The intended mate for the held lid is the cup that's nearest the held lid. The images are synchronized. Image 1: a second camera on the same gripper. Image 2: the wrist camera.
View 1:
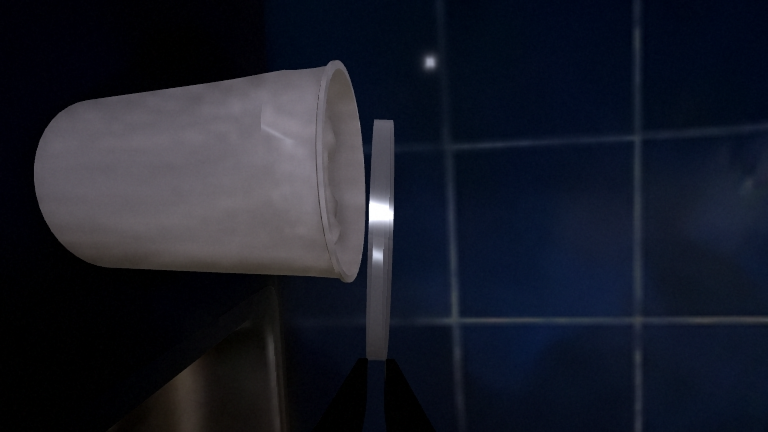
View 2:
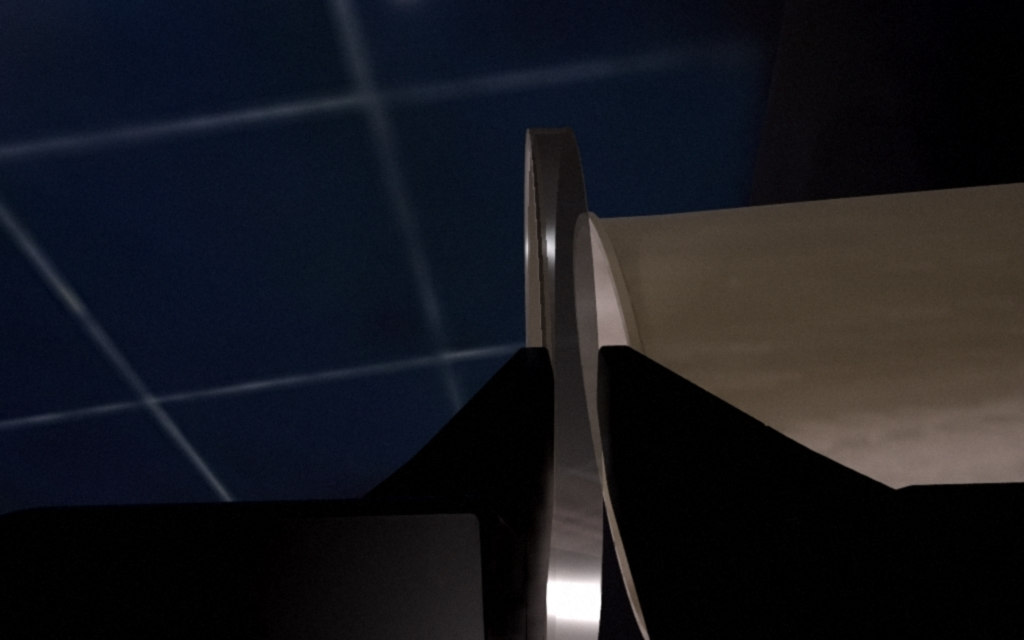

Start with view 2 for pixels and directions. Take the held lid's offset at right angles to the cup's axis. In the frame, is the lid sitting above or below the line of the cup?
Above
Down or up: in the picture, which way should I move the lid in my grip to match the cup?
down
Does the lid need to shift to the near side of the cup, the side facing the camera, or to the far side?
far
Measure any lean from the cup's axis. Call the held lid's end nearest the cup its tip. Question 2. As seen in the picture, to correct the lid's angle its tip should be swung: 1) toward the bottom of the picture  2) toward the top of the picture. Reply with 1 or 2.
2
